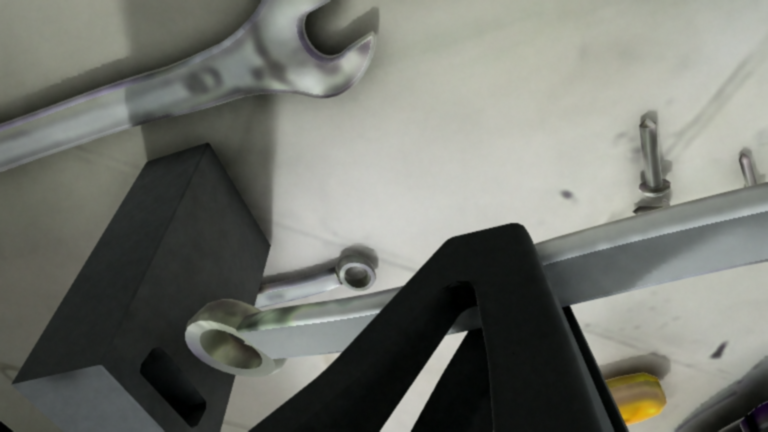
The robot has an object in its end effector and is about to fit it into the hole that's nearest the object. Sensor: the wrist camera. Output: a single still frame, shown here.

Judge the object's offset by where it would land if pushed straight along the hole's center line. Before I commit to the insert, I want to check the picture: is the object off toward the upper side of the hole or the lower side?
It's off toward the upper side in the picture.
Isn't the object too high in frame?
Yes
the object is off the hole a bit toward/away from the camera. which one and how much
away, 2.3 mm
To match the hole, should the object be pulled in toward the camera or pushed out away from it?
Pulled in
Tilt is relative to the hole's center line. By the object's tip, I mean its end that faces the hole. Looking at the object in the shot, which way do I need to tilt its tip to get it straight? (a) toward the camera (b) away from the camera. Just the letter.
a
